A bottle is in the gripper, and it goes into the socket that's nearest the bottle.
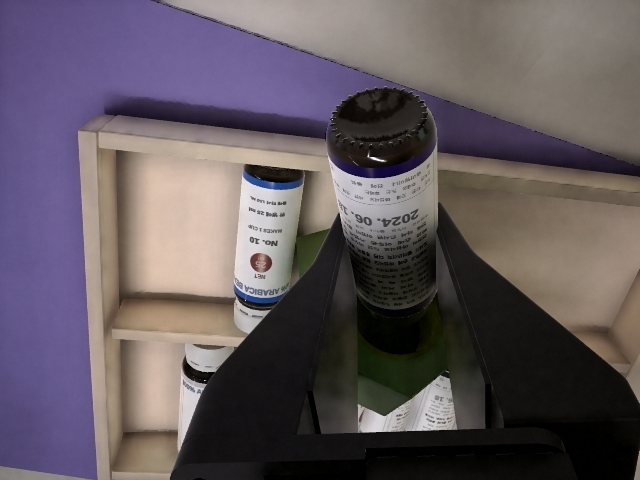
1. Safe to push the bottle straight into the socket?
Not yet. Swing the bottle's tail end 19° to the right and 13° toward the bottom of the picture, pivoting on its leading end. Then push it straight in.
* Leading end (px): x=398, y=301
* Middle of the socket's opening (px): x=395, y=309
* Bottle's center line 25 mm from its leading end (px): x=392, y=249
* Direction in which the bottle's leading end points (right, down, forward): [0.16, 0.64, 0.75]
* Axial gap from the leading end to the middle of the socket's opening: 7 mm
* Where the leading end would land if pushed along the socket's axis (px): x=392, y=308
